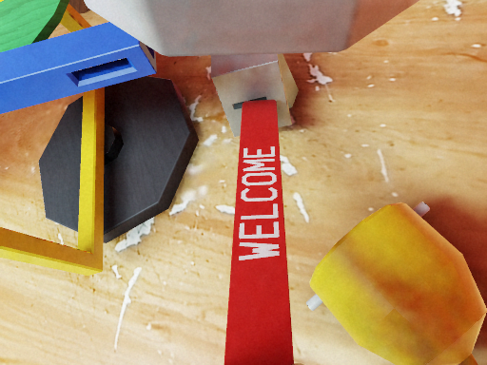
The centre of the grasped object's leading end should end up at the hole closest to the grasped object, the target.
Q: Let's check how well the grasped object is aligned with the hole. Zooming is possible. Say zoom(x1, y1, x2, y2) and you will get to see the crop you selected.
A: zoom(200, 60, 340, 200)
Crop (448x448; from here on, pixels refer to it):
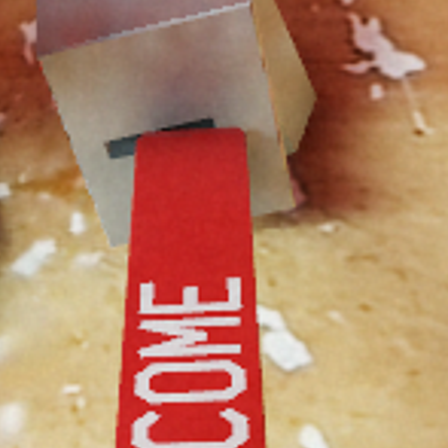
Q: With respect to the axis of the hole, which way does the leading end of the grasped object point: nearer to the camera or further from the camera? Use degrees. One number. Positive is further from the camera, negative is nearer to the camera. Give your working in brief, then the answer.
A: If it were straight, the grasped object would be seen about 40° from end-on
It's seen about 28° from end-on
Its back end leans 40 - 28 = 12° nearer to the camera, so its leading end points further from the camera
=> 12
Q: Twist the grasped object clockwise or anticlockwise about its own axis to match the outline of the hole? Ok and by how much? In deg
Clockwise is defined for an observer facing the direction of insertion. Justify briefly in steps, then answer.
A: Across its leading end, its midline runs from [141, 135] to [241, 129]
Matched to the hole, that would run from [142, 142] to [241, 122]
So it's rolled about 9° clockwise
=> Anticlockwise, 9°
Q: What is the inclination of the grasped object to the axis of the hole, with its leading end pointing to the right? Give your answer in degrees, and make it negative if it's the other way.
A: 4
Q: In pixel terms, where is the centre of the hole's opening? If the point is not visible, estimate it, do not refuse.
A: [160, 138]
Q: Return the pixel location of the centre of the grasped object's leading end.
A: [191, 132]
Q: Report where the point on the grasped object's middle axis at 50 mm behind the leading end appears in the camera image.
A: [191, 308]
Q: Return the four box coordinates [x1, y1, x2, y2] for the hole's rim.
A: [103, 116, 218, 160]
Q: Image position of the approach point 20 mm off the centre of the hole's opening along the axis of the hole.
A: [168, 221]
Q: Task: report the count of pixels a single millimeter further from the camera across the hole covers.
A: 4.6
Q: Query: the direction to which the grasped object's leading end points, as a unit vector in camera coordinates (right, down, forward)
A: [0.03, -0.64, 0.77]
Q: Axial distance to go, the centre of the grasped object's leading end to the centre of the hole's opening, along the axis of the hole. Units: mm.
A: 0.6 mm
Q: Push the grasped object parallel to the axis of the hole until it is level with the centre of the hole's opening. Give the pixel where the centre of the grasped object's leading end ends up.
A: [191, 130]
